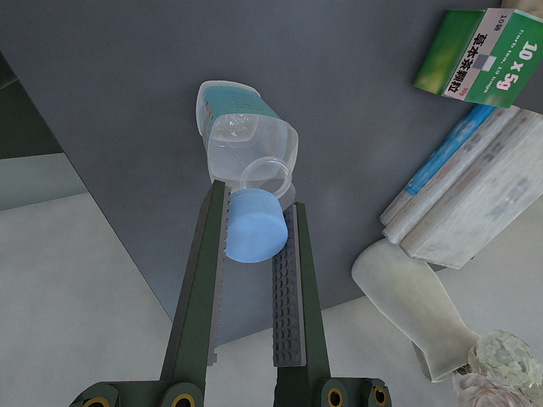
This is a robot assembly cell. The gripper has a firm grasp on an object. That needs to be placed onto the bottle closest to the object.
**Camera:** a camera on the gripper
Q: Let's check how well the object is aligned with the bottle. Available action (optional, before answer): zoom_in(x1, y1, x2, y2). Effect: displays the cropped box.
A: zoom_in(150, 100, 330, 280)
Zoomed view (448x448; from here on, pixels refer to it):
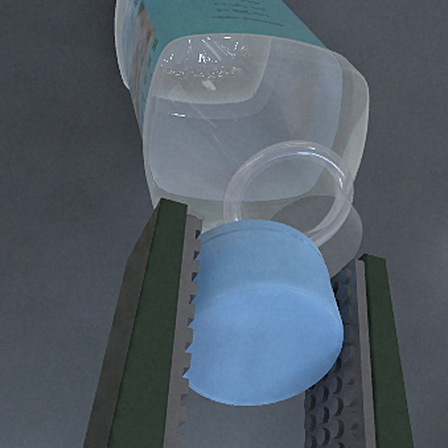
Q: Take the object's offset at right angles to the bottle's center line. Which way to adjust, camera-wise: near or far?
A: Far.
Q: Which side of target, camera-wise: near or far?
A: Near.
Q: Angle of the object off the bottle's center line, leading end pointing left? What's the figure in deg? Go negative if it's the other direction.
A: -7
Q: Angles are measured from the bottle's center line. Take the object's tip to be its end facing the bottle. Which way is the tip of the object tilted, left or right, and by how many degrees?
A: Right, 7 degrees
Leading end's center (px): (248, 283)
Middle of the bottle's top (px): (290, 204)
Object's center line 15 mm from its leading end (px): (257, 336)
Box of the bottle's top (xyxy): [224, 143, 354, 258]
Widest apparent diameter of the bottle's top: 135 px
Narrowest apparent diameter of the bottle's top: 110 px
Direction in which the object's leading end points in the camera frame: [-0.17, -0.61, 0.77]
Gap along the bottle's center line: 34 mm
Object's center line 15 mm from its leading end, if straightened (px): (267, 333)
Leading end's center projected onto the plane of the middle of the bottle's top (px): (215, 197)
